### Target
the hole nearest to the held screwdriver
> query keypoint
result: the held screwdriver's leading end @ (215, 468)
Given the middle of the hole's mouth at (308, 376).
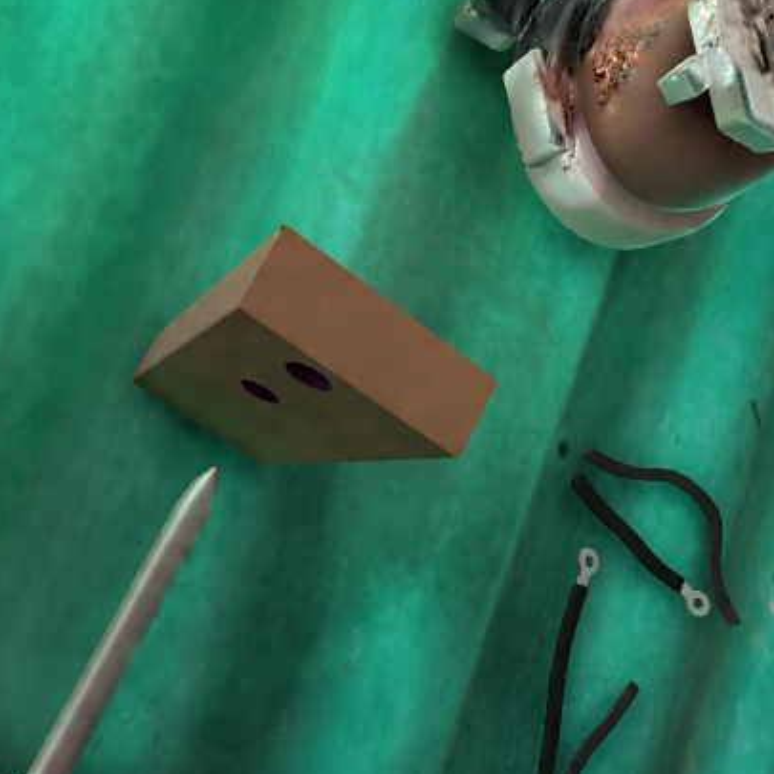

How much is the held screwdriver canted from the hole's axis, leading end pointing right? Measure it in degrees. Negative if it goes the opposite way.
-1
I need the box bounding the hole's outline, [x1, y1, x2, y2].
[286, 362, 330, 390]
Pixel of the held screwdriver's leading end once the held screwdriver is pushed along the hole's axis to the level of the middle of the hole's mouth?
(278, 356)
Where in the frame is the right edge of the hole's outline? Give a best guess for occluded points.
(330, 388)
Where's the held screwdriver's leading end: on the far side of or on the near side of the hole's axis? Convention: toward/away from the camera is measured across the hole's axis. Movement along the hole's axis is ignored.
Near side
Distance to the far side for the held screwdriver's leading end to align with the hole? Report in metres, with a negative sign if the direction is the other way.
0.002
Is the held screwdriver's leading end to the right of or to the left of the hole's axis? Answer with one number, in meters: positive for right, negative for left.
-0.006
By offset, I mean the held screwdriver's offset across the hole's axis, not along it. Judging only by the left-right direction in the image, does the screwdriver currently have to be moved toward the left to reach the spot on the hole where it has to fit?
No
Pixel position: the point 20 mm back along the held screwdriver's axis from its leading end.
(156, 577)
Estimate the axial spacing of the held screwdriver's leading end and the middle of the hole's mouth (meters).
0.022
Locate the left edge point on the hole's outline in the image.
(285, 364)
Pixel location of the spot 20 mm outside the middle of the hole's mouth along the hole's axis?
(252, 476)
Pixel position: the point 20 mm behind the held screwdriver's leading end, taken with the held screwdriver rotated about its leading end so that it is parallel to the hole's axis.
(154, 576)
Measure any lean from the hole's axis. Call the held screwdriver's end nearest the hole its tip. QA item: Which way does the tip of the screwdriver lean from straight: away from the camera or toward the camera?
The tip leans 5° away from the camera.
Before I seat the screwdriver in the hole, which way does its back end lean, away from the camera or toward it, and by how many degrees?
Toward the camera, by 5 degrees.
